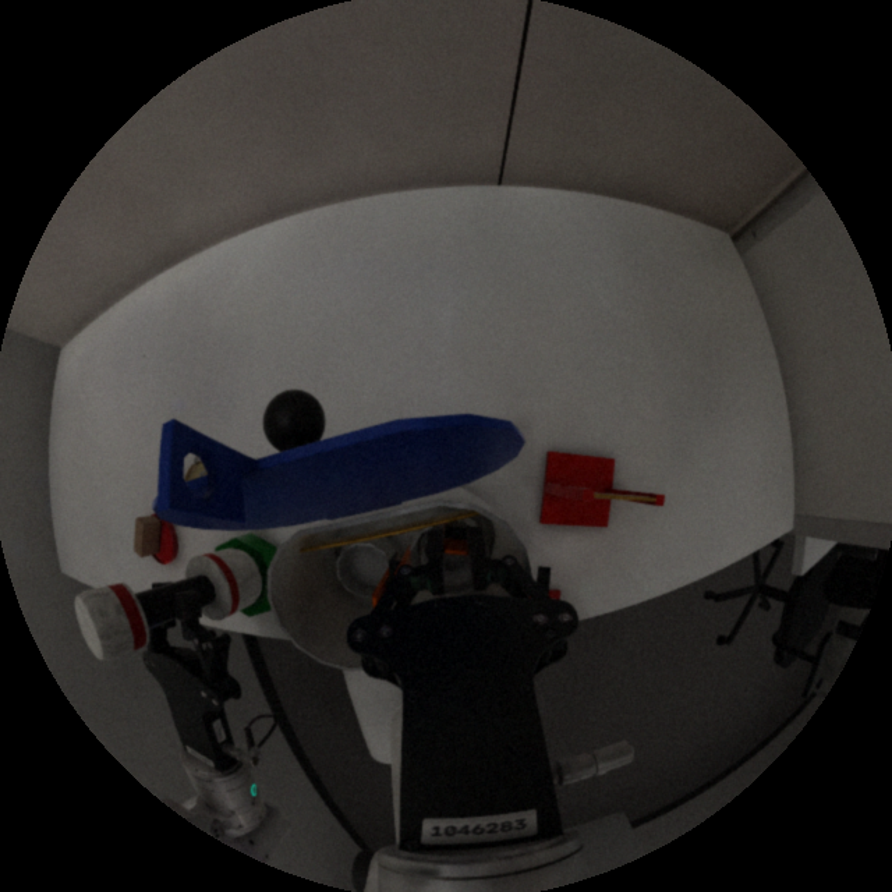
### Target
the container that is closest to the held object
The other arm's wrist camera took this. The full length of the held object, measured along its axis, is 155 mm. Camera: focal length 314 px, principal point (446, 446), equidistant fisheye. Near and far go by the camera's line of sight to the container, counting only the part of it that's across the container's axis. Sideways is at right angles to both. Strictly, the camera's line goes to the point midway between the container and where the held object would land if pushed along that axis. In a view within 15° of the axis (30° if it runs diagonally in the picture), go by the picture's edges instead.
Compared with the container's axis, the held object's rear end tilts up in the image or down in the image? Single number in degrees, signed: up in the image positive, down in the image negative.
+4

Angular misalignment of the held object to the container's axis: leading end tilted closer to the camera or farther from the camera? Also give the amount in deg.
2 degrees closer

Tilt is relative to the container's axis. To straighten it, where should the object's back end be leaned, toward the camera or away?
It should be leaned toward the camera.

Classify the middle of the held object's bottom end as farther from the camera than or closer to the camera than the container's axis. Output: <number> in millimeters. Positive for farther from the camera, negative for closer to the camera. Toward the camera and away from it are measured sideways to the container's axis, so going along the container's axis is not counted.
-19.5

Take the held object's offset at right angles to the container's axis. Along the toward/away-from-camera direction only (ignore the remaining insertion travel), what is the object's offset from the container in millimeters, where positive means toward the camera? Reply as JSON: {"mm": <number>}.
{"mm": 19.5}
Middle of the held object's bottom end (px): (241, 575)
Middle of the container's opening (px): (241, 578)
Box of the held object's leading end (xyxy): [222, 548, 262, 602]
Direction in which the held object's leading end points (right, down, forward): [0.07, 0.11, 0.99]
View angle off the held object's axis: 45 degrees
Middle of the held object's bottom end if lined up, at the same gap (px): (229, 584)
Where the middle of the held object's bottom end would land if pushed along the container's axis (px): (252, 570)
